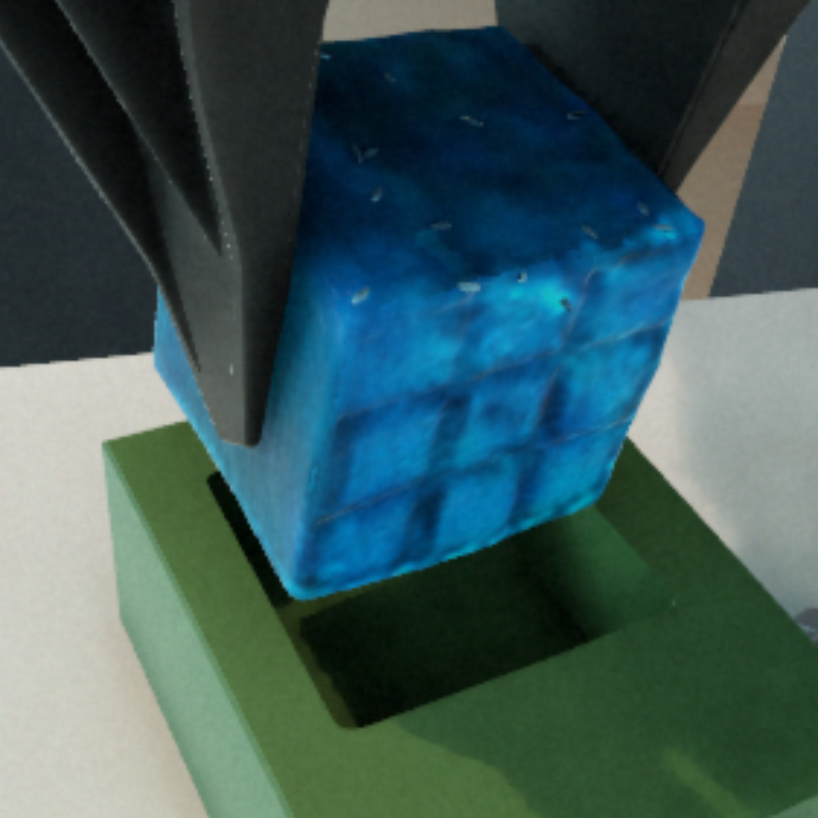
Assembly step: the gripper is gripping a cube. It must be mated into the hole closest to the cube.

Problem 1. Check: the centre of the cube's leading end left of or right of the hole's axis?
left

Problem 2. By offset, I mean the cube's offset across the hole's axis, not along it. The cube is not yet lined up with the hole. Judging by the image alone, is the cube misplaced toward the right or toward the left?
Toward the left
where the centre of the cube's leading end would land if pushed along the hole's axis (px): (369, 515)
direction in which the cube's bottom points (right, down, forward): [-0.18, 0.66, 0.73]

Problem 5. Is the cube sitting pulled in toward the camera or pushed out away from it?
Pushed out away from the camera, 4 mm.

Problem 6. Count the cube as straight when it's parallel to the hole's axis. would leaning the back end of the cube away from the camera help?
yes

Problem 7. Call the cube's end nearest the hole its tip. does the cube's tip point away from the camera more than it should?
yes
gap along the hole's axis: 20 mm
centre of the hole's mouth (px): (434, 540)
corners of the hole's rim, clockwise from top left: (198, 476), (503, 392), (683, 608), (342, 735)

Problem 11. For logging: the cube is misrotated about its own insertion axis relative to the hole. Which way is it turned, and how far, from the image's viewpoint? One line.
counterclockwise 3 degrees

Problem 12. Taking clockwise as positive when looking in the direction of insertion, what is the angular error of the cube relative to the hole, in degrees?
-3°
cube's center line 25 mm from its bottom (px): (401, 327)
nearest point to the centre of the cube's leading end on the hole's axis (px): (445, 458)
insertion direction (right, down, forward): [-0.09, 0.73, 0.68]
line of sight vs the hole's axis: 44°
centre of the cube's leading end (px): (376, 433)

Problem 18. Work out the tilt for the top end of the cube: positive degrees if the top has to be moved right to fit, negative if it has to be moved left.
-6°
